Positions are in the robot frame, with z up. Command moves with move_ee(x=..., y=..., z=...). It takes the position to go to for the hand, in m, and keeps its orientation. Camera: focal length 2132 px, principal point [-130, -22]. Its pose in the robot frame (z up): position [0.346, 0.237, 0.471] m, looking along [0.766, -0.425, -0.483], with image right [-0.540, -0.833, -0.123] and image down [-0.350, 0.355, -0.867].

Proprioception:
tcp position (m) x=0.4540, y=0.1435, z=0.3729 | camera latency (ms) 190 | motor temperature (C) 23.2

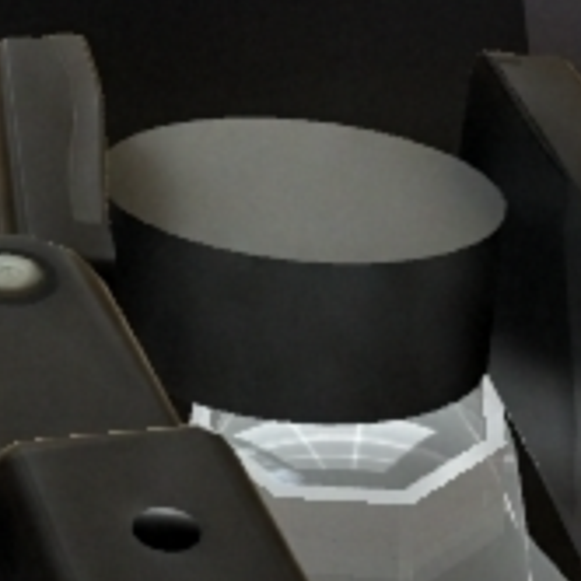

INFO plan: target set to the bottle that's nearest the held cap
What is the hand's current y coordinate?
0.1435 m
